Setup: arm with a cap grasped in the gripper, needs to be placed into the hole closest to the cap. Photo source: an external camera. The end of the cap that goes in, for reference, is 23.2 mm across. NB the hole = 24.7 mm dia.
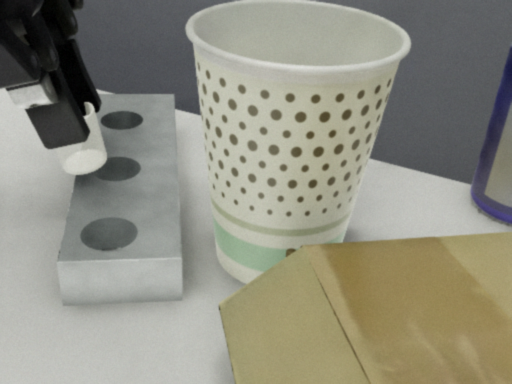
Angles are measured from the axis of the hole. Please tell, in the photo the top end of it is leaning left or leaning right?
left
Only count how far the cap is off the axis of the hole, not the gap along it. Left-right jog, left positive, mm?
-15.1 mm
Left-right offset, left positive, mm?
15.1 mm
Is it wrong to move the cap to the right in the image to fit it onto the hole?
No
